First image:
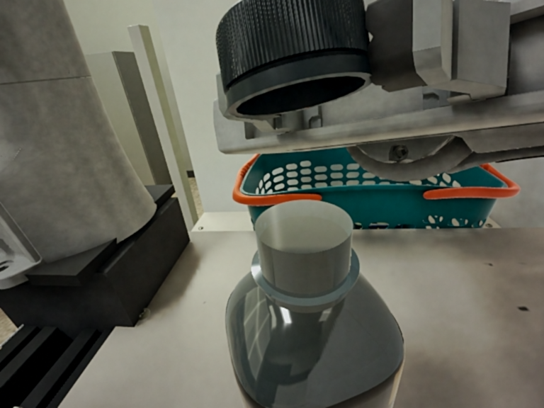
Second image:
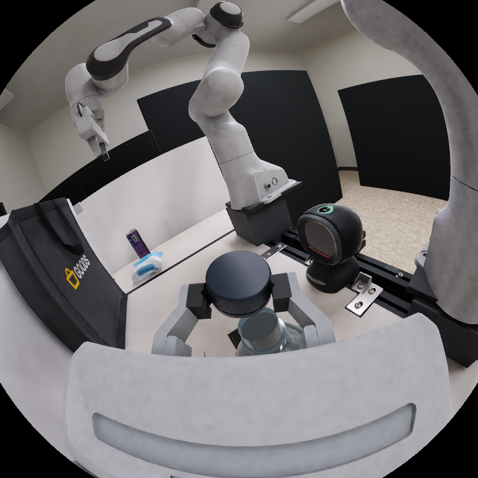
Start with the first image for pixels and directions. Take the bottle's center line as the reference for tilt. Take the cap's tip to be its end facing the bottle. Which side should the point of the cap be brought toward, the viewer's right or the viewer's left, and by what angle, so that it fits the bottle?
The viewer's left, 7°
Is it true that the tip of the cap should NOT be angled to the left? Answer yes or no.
no
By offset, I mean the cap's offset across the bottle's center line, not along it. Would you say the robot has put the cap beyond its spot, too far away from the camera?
Yes
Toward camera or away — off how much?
1.8 mm away from the camera.
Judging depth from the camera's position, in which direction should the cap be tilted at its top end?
Toward the camera's position
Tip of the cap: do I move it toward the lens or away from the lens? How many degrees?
Away from the lens, 17°
